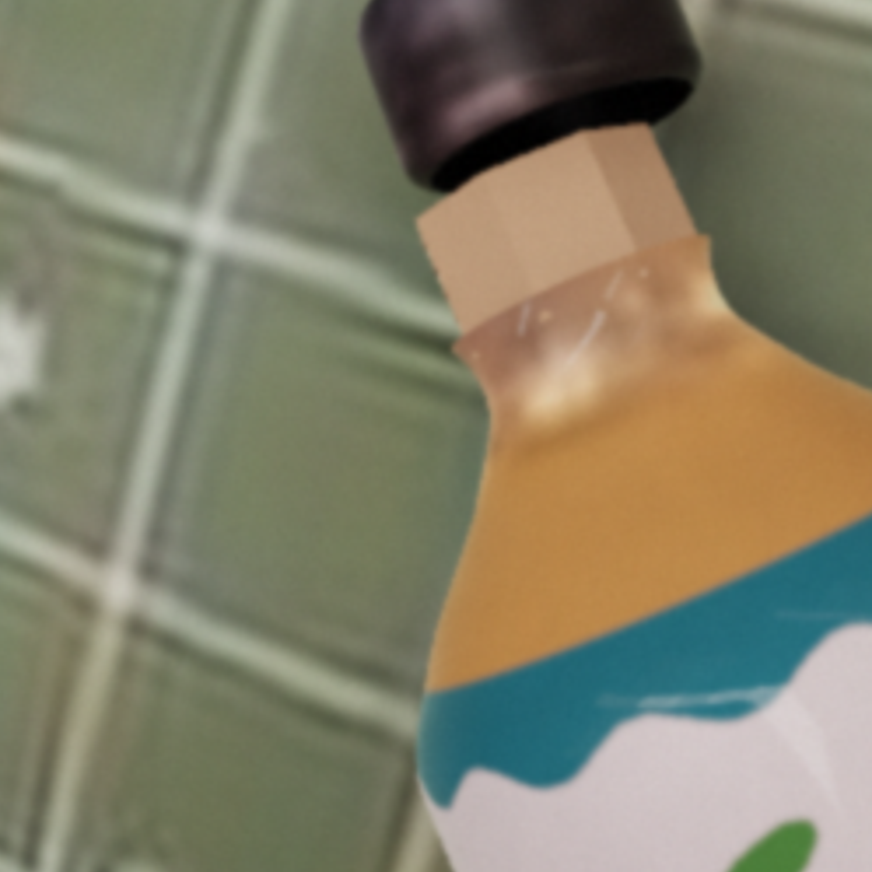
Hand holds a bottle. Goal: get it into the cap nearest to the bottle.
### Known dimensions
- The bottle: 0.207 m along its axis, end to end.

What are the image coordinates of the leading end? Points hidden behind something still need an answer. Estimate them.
(531, 181)
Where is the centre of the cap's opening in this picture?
(562, 136)
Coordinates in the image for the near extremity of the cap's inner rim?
(552, 103)
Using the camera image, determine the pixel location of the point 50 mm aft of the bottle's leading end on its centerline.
(747, 674)
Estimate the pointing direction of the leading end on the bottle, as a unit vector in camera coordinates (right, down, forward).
[-0.40, -0.91, 0.12]
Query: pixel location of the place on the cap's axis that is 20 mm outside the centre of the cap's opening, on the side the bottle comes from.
(639, 336)
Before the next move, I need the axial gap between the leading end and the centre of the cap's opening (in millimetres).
3 mm
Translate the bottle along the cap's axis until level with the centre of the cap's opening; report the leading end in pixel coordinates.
(521, 156)
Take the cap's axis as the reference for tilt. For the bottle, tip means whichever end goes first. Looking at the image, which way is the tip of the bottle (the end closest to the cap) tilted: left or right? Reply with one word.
left
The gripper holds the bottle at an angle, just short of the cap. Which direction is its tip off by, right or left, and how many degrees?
Left, 3 degrees
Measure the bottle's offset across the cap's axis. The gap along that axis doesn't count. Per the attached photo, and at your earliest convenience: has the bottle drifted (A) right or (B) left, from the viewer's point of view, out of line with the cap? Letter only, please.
B
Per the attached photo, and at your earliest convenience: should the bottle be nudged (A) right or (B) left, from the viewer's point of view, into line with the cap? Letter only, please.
A
